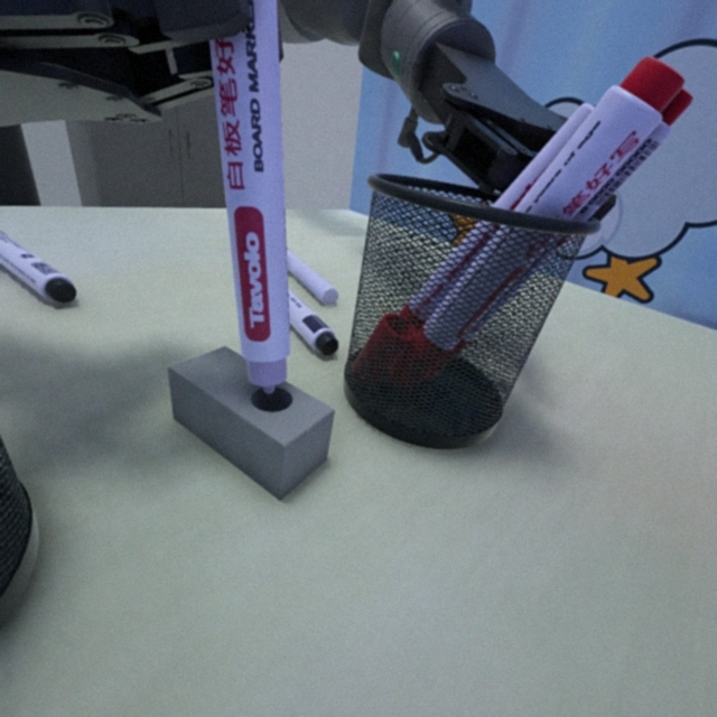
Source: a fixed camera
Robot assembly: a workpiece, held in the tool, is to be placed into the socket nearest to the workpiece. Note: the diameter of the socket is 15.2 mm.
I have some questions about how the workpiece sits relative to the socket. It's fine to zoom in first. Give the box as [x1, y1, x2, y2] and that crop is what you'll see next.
[190, 280, 350, 440]
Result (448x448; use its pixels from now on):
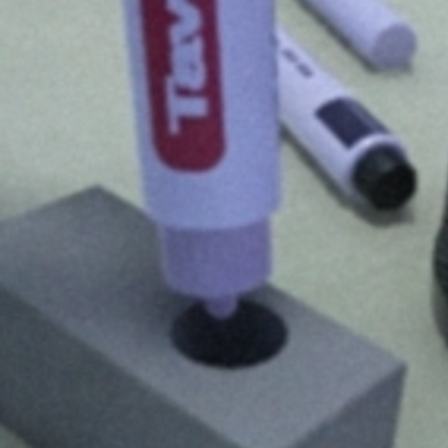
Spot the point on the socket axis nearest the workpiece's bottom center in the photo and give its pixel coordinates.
(230, 323)
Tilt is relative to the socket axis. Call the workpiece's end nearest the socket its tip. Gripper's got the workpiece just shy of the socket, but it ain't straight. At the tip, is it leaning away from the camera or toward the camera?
Toward
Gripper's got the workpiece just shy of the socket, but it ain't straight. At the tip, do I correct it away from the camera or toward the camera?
Away
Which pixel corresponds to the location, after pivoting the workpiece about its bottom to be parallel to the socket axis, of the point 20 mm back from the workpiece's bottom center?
(228, 185)
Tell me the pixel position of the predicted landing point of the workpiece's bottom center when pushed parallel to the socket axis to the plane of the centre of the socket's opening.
(221, 324)
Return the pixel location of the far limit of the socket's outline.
(231, 298)
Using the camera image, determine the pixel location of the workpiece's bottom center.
(221, 316)
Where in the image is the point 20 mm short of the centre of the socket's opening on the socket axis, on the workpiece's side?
(237, 202)
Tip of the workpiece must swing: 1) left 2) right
1
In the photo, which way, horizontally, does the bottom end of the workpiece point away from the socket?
Right
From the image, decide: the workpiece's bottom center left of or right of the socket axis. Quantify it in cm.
0.1 cm left
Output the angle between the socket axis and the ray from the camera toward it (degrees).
52
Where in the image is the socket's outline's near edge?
(228, 369)
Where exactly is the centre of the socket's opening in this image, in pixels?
(229, 332)
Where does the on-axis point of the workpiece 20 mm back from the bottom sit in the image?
(212, 176)
